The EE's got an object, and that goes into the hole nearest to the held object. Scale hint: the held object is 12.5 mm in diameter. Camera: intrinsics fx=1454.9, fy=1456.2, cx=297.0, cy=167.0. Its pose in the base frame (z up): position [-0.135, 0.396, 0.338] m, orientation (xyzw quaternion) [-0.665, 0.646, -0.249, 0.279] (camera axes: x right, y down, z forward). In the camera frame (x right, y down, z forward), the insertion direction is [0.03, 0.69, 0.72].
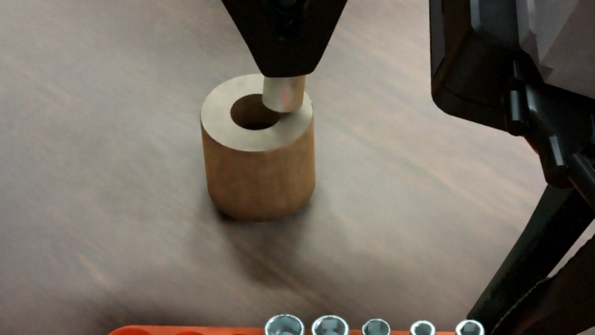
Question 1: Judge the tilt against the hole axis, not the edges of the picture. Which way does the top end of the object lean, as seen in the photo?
Right

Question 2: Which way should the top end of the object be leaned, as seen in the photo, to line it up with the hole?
Left

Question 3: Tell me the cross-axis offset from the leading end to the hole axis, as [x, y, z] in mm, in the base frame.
[-0.5, 7.9, 0.0]

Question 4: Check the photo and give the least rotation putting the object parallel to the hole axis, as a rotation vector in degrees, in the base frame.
[-7, -13, 0]

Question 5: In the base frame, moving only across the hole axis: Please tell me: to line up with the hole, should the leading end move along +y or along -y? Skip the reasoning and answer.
+y

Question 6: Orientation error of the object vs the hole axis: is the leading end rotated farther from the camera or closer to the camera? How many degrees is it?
Closer, 12 degrees

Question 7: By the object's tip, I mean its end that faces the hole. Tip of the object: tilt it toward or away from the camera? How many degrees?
Away, 12°

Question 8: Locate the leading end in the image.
[282, 102]

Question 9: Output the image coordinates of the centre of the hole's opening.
[256, 111]

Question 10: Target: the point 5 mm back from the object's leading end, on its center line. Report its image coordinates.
[283, 88]

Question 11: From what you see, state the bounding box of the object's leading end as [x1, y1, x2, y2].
[261, 92, 302, 113]

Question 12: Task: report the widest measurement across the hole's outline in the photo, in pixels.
53 px

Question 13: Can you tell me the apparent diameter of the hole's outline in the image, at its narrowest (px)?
36 px

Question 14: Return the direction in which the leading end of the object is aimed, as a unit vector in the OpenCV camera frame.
[-0.10, 0.83, 0.55]

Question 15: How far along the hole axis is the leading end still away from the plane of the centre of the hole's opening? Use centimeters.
0.33 cm

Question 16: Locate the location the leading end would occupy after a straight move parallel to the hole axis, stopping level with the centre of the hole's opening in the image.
[282, 110]

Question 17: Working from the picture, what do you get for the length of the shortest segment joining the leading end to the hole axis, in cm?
0.79 cm

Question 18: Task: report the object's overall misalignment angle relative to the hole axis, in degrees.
15 degrees
